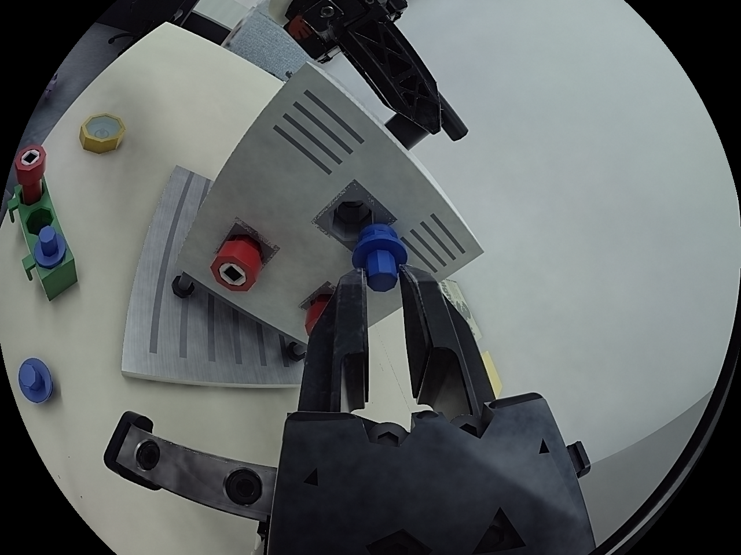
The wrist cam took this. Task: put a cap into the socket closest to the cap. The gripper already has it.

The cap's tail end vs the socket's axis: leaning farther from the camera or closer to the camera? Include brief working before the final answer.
Leading end at (377, 237)
20 mm back along its center line: (380, 267)
If it were straight, that would be at (380, 264)
The difference has a component of 3.4 px farther from the camera
At about 1.96 px/mm, that's 3.4 / 1.96 = 1.7 mm
Its tail end leans asin(1.7 / 20) = 5° that way, so its leading end points closer to the camera
So: farther

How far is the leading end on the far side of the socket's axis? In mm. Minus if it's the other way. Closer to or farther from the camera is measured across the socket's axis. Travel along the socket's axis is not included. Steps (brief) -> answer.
Leading end at (377, 237), socket at (352, 221)
Gap along the axis ≈ 2.0 mm
Pushed straight in, it lands at (377, 235)
Its miss has a component of 15.3 px farther from the camera
Scale that way ≈ 1.9 px/mm
Offset = 15.3 / 1.9 = 8.1 mm
So: 8.1

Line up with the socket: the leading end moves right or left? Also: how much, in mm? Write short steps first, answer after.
Leading end at (377, 237), socket at (352, 221)
Gap along the axis ≈ 2.0 mm
Pushed straight in, it lands at (377, 235)
Its miss has a component of 24.2 px right
Scale that way ≈ 2.22 px/mm
Offset = 24.2 / 2.22 = 10.9 mm
So: left, 10.9 mm

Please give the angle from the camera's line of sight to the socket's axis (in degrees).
29°

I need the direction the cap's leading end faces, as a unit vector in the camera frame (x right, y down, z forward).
[-0.05, -0.72, 0.69]

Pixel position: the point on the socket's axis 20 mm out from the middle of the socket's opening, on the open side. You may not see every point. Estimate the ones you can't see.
(351, 246)

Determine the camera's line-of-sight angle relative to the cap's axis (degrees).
38°
